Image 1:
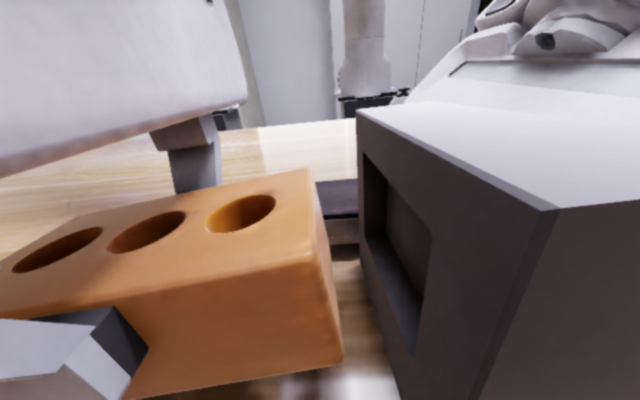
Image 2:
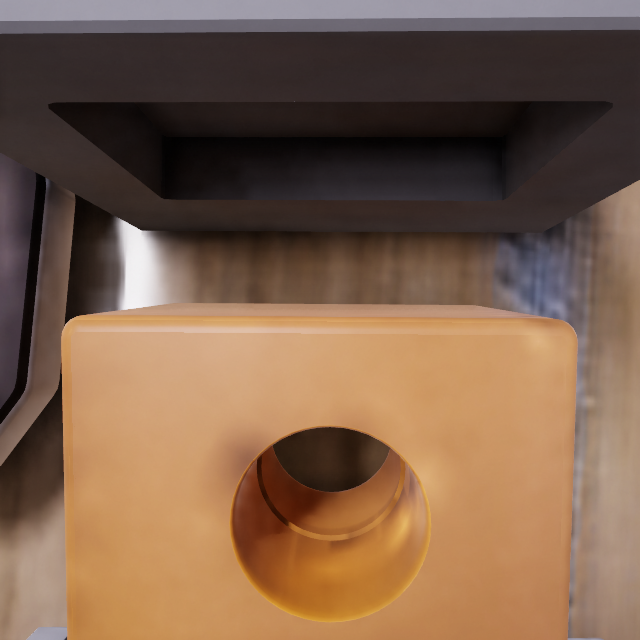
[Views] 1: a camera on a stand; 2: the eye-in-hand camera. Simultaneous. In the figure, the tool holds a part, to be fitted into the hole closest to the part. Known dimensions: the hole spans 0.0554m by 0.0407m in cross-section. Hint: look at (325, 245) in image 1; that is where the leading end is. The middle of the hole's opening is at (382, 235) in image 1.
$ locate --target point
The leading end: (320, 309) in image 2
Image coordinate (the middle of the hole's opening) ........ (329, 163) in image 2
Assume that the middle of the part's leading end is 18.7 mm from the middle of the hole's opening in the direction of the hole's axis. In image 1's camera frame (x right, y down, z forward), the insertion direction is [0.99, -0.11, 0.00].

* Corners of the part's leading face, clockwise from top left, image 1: (311, 165), (328, 241), (346, 364), (316, 255)
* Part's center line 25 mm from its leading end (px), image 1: (252, 259)
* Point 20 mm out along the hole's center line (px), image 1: (320, 242)
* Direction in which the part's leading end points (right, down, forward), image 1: [0.98, -0.20, -0.05]
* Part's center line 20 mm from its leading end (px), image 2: (320, 458)
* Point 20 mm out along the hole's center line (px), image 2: (327, 318)
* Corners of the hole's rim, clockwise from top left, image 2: (41, 102), (619, 101), (503, 200), (163, 199)
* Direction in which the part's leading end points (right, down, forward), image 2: [0.01, -1.00, -0.06]
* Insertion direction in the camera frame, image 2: [0.01, -1.00, 0.03]
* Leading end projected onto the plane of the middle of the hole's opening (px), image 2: (322, 168)
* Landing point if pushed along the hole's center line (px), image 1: (381, 239)
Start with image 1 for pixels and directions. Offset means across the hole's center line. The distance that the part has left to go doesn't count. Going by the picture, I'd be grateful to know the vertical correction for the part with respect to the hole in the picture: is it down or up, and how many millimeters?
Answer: Up, 1 mm
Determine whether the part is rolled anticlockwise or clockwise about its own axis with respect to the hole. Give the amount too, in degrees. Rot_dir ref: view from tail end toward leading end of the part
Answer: Clockwise, 1°
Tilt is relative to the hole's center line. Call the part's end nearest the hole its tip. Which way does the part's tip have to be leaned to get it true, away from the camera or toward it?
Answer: Away
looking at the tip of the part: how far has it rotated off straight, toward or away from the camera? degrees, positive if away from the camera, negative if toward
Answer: -3°
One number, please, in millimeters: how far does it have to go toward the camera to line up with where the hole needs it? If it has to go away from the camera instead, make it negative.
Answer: +2 mm
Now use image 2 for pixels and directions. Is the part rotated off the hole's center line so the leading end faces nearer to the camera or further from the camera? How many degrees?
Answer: Nearer, 6°
